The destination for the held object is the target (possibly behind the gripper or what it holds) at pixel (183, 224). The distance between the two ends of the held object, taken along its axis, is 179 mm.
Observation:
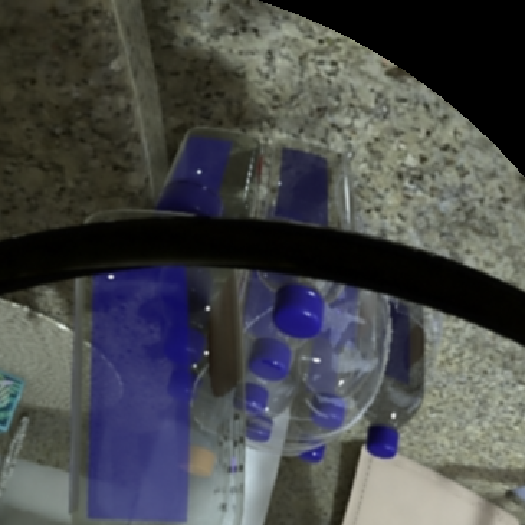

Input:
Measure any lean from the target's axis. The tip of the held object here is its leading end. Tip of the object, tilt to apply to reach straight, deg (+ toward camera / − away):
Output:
-6°
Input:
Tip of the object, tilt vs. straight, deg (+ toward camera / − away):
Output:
6°
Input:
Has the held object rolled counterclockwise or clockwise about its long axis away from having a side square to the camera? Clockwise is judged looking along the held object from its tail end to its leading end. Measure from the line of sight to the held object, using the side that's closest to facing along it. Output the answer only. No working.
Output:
clockwise
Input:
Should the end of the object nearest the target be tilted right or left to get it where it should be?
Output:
right
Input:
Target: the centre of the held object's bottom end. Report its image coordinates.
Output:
(151,244)
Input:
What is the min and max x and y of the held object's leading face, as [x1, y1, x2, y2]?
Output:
[89, 206, 224, 276]
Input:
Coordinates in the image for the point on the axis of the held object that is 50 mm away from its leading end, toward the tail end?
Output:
(154,341)
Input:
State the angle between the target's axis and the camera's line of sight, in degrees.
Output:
43°
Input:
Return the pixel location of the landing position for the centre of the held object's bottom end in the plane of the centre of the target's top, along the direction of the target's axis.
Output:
(161,218)
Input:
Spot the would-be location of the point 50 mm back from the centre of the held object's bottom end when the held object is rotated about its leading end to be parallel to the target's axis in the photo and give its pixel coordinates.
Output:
(120,328)
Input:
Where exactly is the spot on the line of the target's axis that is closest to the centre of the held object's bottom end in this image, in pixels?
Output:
(174,251)
